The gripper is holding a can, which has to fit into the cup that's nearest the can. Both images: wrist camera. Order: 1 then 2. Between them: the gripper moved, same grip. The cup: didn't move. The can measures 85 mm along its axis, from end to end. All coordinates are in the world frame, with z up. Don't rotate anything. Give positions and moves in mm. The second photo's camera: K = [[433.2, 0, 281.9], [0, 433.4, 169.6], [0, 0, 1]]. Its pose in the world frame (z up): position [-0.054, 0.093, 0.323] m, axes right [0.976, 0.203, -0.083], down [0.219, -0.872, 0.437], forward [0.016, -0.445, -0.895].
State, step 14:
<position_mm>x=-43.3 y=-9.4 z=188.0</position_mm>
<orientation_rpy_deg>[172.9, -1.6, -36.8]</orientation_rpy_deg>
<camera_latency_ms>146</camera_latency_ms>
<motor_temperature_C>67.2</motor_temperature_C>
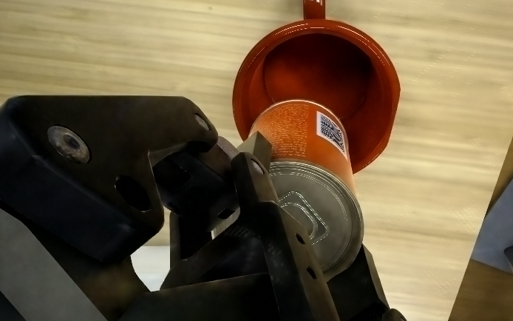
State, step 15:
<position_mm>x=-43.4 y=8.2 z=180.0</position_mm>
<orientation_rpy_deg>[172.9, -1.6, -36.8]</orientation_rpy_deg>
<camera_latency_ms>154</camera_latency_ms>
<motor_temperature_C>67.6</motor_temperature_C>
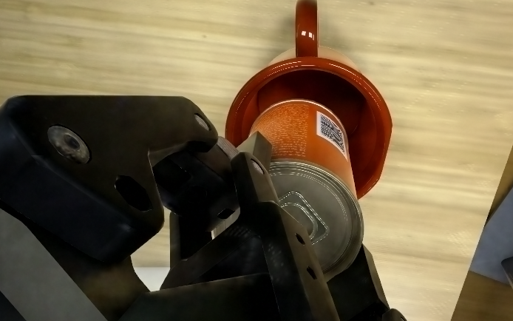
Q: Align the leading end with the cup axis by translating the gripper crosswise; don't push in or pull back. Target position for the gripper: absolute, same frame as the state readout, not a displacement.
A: x=-38.3 y=9.1 z=180.0
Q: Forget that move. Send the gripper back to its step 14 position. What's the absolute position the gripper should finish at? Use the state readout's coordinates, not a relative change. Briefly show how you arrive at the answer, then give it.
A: Now at x=-43.4 y=8.2 z=180.0
Move by x=0.1 y=-17.6 z=8.0
x: -43.4 + 0.1 = -43.3
y: 8.2 - 17.6 = -9.4
z: 180.0 + 8.0 = 188.0
So: x=-43.3 y=-9.4 z=188.0
